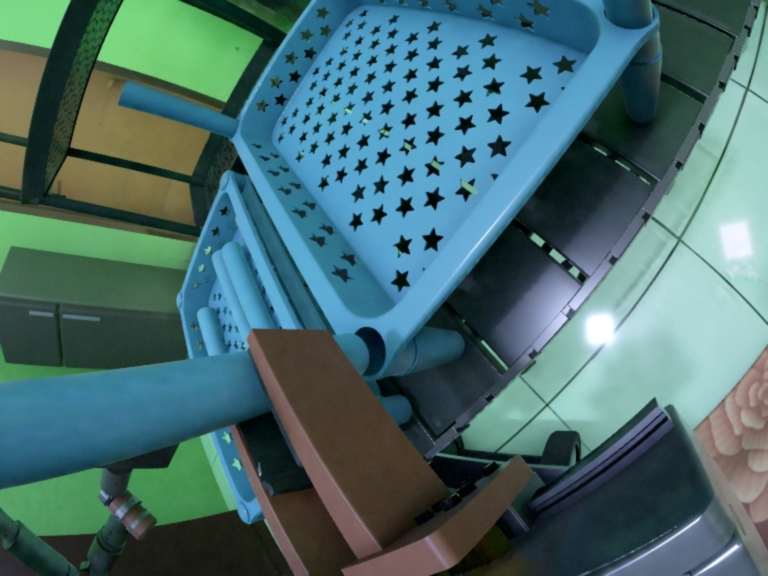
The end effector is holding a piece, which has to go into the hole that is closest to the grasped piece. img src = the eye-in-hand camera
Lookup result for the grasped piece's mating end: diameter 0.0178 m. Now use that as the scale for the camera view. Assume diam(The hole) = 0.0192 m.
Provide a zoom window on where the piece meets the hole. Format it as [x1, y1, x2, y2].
[200, 220, 450, 470]
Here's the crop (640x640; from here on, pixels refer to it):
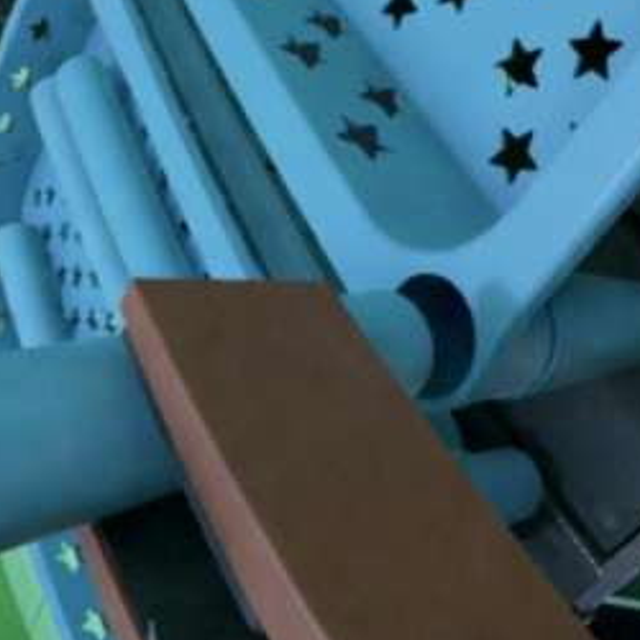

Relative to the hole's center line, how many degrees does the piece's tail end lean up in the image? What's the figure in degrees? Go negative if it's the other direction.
-8

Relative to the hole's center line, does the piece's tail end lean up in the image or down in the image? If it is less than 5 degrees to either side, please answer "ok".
Down

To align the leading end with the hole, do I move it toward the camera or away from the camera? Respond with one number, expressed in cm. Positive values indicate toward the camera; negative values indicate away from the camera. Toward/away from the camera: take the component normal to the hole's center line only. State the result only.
0.4

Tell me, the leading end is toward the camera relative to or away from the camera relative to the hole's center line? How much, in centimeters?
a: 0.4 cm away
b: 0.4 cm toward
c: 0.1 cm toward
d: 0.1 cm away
a

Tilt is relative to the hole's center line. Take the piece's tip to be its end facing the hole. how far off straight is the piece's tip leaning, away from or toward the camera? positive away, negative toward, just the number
+6°

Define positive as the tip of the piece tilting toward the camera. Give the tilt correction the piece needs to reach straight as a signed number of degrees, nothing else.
6

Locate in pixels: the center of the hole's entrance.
(425, 337)

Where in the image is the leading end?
(390, 344)

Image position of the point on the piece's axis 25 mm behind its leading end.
(272, 379)

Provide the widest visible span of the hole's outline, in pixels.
127 px

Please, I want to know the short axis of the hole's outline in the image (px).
92 px

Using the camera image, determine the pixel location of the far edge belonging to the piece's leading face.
(348, 347)

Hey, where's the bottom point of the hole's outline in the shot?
(430, 400)

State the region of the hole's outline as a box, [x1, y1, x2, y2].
[382, 274, 474, 400]

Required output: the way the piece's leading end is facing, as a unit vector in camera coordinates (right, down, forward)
[0.54, -0.03, 0.84]

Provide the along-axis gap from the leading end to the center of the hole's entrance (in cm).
0.4 cm

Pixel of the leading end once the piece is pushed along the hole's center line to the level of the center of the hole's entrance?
(407, 343)

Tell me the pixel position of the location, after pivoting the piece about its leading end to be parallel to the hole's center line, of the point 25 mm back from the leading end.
(255, 351)
